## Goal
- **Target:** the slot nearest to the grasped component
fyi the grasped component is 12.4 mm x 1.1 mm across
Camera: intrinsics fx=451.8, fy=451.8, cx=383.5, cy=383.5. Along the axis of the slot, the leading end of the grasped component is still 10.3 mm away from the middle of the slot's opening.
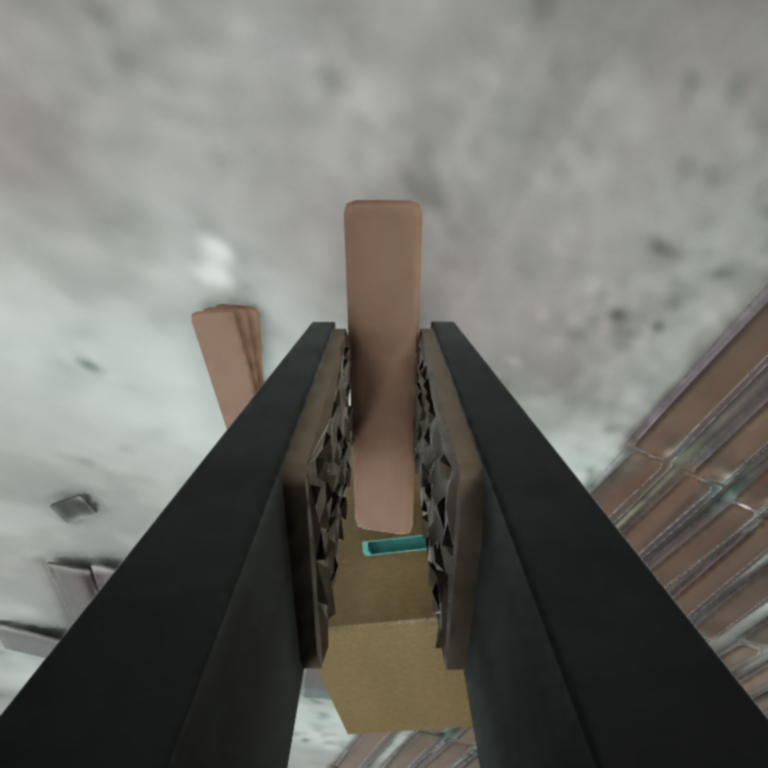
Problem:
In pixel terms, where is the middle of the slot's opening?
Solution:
(398, 544)
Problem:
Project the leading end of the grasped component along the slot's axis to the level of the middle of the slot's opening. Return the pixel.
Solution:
(391, 563)
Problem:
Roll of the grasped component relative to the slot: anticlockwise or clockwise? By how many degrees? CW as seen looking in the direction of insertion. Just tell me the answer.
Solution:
clockwise, 9°
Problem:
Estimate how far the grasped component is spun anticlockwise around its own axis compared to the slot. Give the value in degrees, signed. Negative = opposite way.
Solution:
-9
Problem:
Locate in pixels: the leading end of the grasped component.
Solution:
(383, 531)
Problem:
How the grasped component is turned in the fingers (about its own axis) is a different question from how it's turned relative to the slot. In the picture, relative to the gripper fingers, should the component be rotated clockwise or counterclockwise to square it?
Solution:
It should be rotated counterclockwise.
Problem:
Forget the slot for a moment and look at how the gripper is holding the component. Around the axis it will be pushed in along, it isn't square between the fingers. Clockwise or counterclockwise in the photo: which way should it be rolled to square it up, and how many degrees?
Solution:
counterclockwise, 11 degrees
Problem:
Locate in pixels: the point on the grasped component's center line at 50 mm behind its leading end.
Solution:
(382, 300)
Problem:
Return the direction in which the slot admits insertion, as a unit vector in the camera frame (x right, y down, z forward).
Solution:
[0.18, 0.85, 0.49]
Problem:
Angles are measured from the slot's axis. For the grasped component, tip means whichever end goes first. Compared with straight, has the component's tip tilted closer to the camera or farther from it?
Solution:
Closer to the camera.
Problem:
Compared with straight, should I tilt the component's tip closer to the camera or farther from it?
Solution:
Farther from the camera.
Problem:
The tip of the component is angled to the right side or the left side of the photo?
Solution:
It is angled to the left side.
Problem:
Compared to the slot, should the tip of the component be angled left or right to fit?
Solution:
Right.
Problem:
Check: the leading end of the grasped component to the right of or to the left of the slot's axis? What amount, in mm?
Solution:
left, 2.5 mm
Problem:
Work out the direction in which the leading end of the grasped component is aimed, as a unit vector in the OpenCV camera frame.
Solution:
[0.00, 0.91, 0.42]
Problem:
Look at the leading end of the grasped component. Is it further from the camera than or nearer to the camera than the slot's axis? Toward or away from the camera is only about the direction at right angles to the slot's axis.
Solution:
nearer
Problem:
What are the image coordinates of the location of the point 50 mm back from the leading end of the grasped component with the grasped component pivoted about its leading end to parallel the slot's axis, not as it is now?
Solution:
(325, 314)
